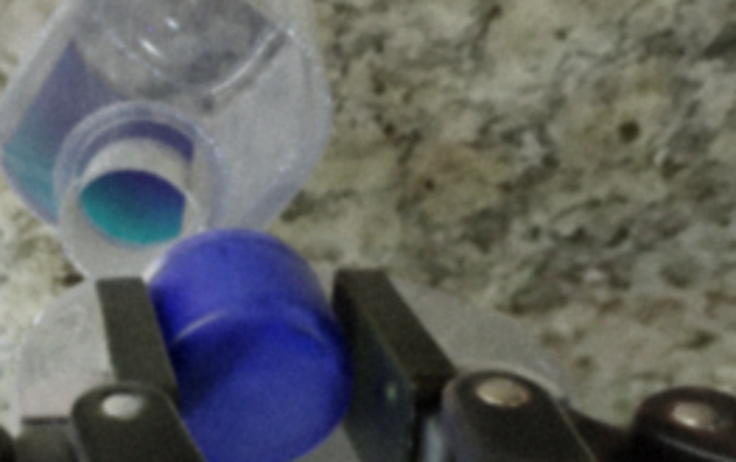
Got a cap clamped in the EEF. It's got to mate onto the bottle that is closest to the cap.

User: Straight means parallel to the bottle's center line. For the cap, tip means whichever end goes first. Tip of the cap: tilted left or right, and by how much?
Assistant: Left by 12°
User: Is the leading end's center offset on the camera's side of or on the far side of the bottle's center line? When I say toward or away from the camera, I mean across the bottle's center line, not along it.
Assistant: Far side
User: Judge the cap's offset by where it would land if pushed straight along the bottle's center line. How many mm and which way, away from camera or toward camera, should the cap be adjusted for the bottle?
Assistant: 5.7 mm toward the camera.
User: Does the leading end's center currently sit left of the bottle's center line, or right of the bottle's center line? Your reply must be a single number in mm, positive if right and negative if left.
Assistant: +17.1
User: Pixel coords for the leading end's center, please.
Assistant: (224, 315)
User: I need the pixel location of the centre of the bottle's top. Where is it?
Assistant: (131, 229)
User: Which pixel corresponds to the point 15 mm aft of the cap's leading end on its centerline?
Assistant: (242, 365)
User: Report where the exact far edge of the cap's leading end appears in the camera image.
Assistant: (209, 396)
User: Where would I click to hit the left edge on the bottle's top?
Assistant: (57, 218)
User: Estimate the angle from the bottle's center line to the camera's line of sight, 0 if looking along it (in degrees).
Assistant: 25
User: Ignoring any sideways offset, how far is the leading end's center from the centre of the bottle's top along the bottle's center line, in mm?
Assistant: 14.6 mm
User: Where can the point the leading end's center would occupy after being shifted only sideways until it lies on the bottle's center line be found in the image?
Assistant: (121, 266)
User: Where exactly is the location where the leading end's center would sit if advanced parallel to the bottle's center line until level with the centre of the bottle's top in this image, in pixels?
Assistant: (227, 274)
